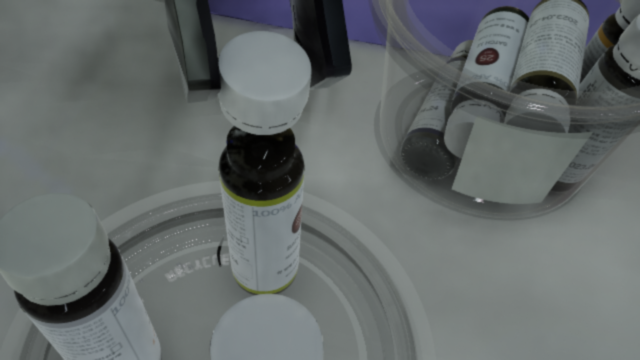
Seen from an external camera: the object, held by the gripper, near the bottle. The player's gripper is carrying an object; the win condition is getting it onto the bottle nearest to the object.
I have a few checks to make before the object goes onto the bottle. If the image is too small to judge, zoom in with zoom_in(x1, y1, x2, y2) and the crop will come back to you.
zoom_in(160, 40, 330, 210)
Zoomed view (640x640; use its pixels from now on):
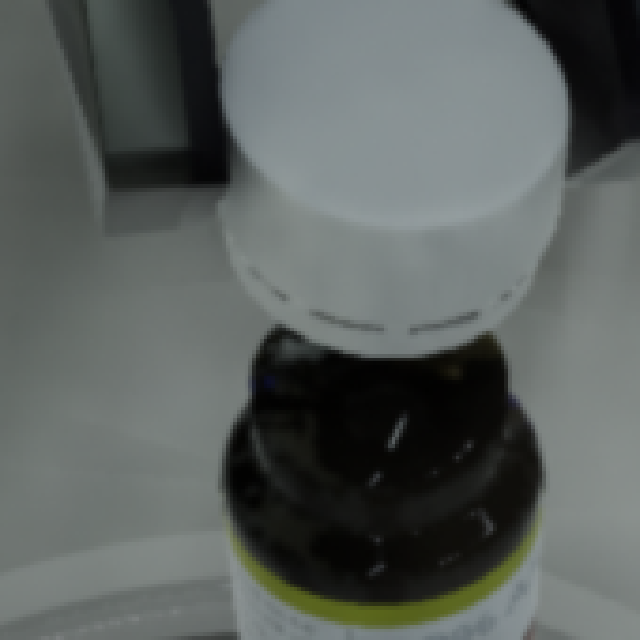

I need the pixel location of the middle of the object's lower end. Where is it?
[383, 231]

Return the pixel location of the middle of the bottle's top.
[380, 376]

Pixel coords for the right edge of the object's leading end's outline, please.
[539, 236]

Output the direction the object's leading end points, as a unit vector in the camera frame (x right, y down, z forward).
[-0.15, 0.50, 0.85]

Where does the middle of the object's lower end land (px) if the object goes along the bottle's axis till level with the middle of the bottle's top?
[387, 373]

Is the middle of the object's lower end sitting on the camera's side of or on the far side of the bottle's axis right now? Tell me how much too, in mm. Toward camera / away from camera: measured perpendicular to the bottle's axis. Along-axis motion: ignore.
0.3 mm to the far side

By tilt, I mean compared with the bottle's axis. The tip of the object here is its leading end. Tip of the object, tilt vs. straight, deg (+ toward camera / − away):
-9°

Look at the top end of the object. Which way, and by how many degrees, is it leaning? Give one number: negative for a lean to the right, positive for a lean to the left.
-4°

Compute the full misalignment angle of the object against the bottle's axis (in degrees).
10
